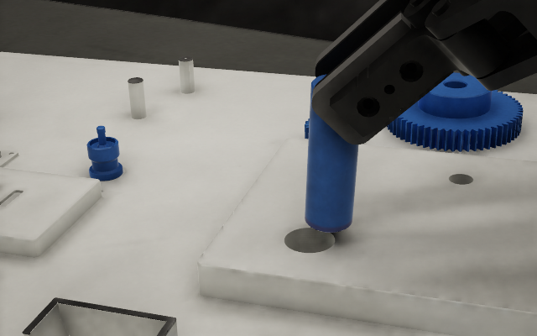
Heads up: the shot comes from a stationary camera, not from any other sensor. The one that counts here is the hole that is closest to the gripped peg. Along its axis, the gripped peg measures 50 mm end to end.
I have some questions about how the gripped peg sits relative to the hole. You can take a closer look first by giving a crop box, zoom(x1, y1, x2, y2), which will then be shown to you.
zoom(230, 70, 460, 300)
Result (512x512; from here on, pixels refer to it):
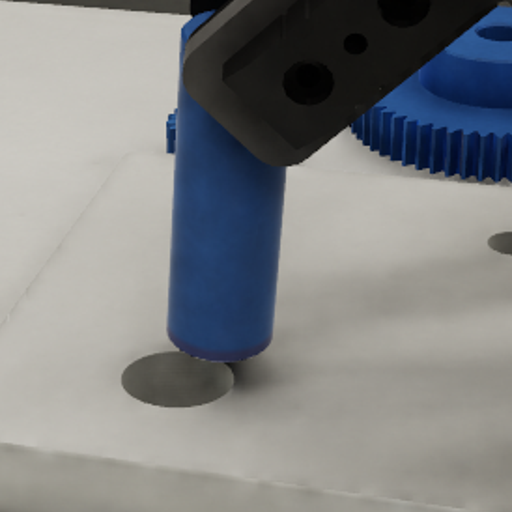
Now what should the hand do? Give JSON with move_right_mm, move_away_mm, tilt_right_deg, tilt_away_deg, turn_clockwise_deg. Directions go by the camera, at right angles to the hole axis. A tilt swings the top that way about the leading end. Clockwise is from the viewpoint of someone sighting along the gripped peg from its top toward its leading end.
{"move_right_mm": -6.4, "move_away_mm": -2.1, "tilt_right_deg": -3, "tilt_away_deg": 6, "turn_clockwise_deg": 0}
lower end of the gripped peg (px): [219, 333]
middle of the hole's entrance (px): [177, 378]
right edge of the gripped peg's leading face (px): [272, 335]
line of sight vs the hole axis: 60 degrees
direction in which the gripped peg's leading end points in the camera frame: [-0.02, 0.86, 0.52]
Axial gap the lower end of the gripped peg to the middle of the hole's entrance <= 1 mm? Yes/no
no
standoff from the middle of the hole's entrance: 6.5 mm
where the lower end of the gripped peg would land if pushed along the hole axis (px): [219, 371]
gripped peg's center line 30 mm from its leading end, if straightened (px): [219, 150]
